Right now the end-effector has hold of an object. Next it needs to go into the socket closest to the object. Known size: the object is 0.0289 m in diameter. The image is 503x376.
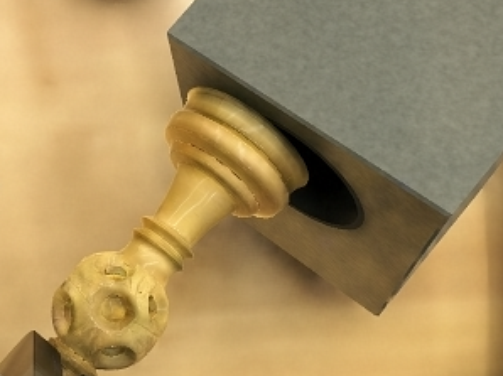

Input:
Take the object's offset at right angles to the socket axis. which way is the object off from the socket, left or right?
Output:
left
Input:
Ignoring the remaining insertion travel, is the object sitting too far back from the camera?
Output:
No.
